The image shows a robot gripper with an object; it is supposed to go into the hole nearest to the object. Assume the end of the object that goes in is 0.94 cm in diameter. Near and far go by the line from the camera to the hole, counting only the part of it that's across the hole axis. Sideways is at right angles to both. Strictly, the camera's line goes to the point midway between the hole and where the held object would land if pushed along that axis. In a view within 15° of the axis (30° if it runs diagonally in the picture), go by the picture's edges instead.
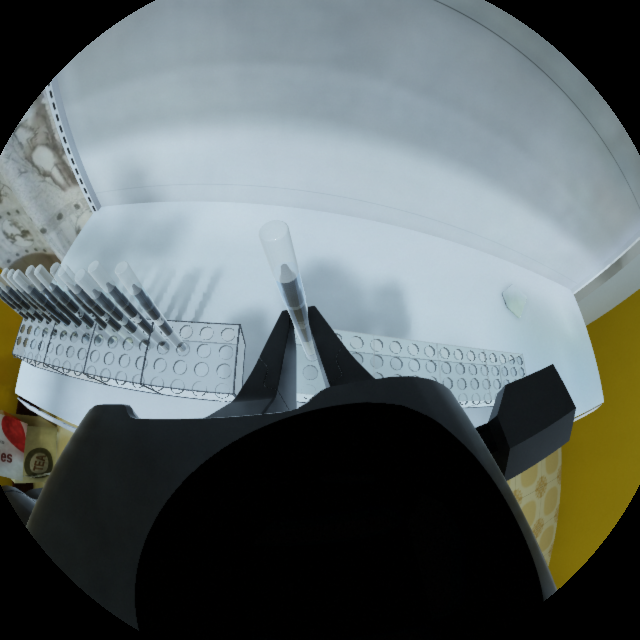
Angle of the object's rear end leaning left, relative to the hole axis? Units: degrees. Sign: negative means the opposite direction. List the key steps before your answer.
Bottom at (312, 354)
50 mm back along its center line: (304, 330)
If it were straight, that would be at (324, 327)
The difference has a component of 17.0 px left
At about 1.69 px/mm, that's 17.0 / 1.69 = 10.1 mm
Its rear end leans asin(10.1 / 50) = 12° that way, so its bottom points right
Answer: 12
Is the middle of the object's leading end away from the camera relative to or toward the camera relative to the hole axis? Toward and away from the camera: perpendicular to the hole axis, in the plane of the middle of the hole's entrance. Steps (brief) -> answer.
Bottom at (312, 354), hole at (312, 354)
Gap along the axis ≈ 7.8 mm
Pushed straight in, it lands at (311, 357)
Its miss has a component of 3.7 px toward the camera
Scale that way ≈ 1.16 px/mm
Offset = 3.7 / 1.16 = 3.2 mm
Answer: toward
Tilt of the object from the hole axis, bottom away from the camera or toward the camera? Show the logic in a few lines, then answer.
Bottom at (312, 354)
50 mm back along its center line: (304, 330)
If it were straight, that would be at (324, 327)
The difference has a component of 8.8 px toward the camera
At about 1.53 px/mm, that's 8.8 / 1.53 = 5.8 mm
Its rear end leans asin(5.8 / 50) = 7° that way, so its bottom points away from the camera
Answer: away
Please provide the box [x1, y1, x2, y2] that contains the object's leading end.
[306, 348, 318, 360]
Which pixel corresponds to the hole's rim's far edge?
(314, 347)
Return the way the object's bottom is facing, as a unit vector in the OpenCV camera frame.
[0.07, 0.42, 0.91]
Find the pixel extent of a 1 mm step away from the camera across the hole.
1.2
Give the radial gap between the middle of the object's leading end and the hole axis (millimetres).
3.2 mm
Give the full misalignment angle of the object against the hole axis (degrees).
13°
